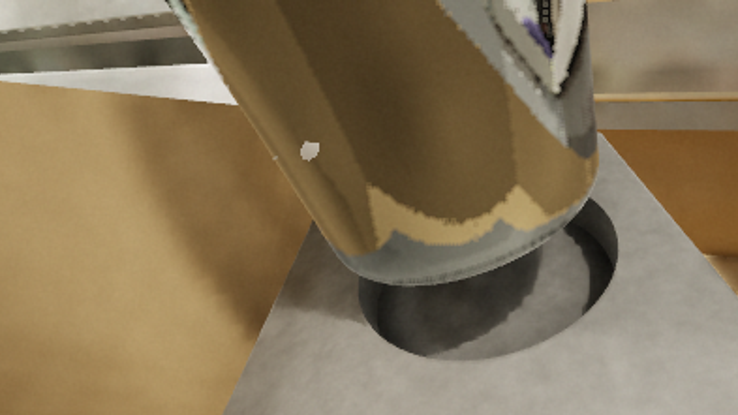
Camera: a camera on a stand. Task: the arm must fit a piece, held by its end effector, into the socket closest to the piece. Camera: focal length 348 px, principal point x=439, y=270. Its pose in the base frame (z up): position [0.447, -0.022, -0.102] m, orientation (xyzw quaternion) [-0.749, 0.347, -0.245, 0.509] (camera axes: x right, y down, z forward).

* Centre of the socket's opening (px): x=475, y=248
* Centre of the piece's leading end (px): x=465, y=218
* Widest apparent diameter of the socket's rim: 265 px
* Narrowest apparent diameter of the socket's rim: 174 px
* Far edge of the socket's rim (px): x=457, y=187
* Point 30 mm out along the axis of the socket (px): x=439, y=125
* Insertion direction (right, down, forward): [0.29, 0.70, 0.66]
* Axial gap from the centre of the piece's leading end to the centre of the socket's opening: 6 mm
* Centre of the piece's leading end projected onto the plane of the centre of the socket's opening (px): x=471, y=239
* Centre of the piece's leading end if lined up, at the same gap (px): x=469, y=227
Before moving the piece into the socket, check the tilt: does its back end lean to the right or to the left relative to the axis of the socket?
Left
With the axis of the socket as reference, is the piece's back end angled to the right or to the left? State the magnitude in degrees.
3° left
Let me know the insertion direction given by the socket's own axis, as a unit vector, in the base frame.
[0.47, 0.00, -0.88]
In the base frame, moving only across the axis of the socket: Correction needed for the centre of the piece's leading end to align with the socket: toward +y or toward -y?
-y
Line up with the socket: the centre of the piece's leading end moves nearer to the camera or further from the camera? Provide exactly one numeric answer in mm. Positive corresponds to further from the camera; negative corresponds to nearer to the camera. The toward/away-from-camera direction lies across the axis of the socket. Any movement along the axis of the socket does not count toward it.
-4
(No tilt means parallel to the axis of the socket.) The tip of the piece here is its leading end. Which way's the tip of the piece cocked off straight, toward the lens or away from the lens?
Toward
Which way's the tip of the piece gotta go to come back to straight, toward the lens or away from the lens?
Away
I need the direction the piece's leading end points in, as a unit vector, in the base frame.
[0.38, -0.15, -0.91]
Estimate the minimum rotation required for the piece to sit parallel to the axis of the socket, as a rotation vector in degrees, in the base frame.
[7, -5, 4]
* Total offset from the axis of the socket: 4 mm
